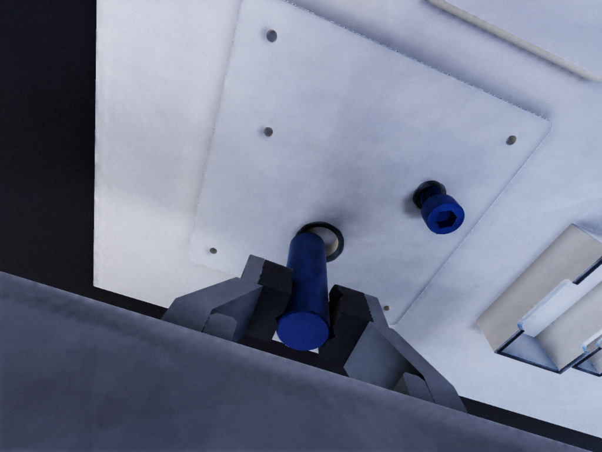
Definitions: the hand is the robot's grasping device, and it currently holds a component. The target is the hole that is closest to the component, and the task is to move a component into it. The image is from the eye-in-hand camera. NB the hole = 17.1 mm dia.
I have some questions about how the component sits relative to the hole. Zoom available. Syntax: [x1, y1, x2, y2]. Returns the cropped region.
[220, 220, 380, 380]
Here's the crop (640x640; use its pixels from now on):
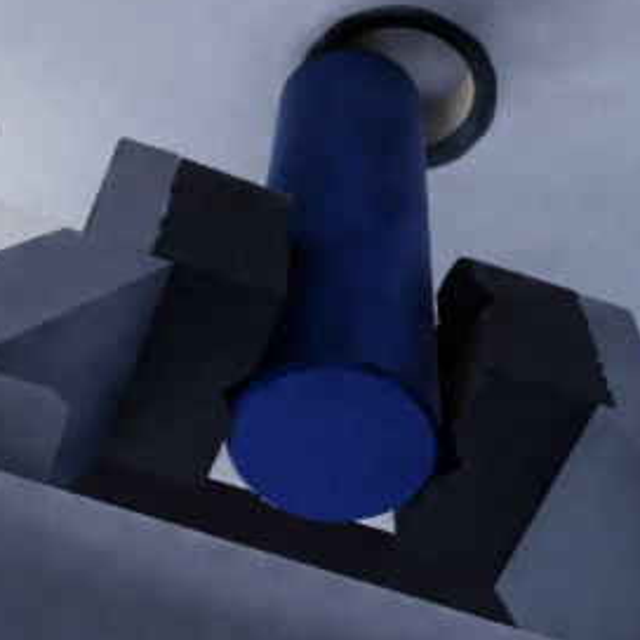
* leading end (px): x=350, y=110
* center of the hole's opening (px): x=397, y=93
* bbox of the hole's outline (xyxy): [320, 27, 473, 155]
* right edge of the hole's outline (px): x=474, y=97
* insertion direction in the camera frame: [0.06, -0.50, 0.86]
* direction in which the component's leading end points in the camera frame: [0.04, -0.43, 0.90]
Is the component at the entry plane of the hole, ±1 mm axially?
no
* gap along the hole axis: 3.5 mm
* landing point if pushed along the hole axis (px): x=351, y=92
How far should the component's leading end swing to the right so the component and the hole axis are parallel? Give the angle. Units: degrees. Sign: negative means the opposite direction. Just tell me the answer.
1
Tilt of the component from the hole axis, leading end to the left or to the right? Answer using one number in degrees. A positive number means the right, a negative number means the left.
-1
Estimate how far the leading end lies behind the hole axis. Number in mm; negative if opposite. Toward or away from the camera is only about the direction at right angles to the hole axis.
0.1
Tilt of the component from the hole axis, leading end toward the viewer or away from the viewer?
away
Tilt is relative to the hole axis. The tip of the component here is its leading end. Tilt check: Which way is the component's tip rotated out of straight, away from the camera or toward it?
The tip is rotated 5° away from the camera.
